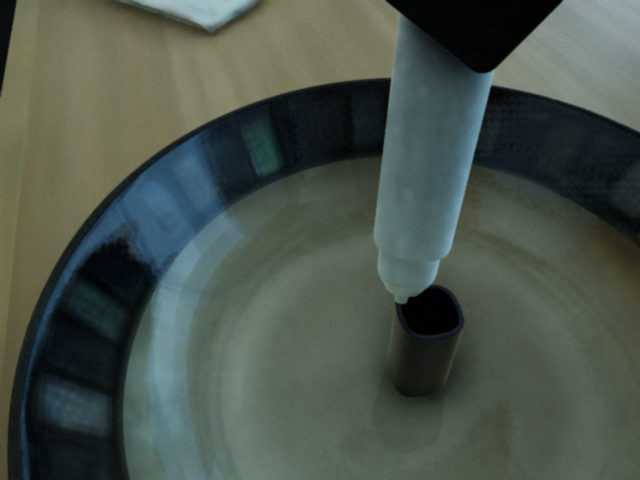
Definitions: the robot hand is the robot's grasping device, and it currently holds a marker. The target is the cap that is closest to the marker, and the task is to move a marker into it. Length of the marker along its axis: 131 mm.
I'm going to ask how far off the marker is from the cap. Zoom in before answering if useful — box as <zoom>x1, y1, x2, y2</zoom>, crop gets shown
<zoom>320, 170, 500, 350</zoom>
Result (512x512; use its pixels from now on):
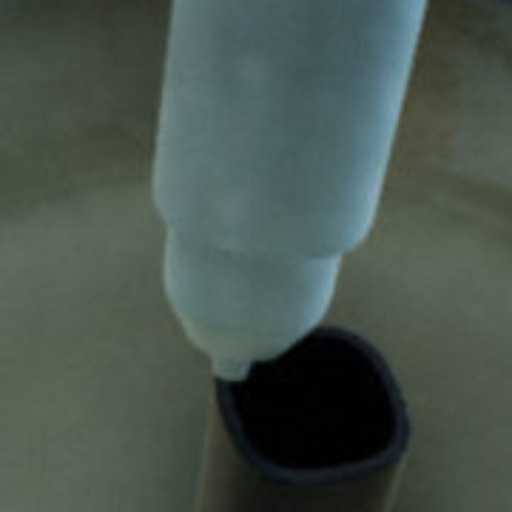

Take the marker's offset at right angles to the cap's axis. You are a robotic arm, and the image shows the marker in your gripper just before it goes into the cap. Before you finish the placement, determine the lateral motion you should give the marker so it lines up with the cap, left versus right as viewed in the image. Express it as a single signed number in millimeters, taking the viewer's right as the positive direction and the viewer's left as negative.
+8.0 mm

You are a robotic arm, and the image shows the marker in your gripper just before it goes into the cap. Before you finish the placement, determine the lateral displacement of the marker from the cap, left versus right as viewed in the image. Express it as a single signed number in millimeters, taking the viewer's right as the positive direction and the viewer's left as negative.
-8.0 mm

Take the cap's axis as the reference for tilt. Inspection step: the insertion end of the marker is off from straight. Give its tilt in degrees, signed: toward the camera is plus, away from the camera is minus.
5°

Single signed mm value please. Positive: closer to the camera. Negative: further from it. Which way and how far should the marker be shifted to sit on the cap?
-2.3

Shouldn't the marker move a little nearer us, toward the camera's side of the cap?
No

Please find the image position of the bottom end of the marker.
(230, 372)

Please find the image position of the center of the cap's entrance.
(311, 401)

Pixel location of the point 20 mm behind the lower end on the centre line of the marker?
(256, 222)

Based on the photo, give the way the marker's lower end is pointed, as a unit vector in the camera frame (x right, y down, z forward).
[0.00, 0.72, 0.70]

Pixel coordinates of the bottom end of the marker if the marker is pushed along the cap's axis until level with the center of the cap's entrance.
(225, 403)

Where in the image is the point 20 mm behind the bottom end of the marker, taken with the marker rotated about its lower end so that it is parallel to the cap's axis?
(249, 236)
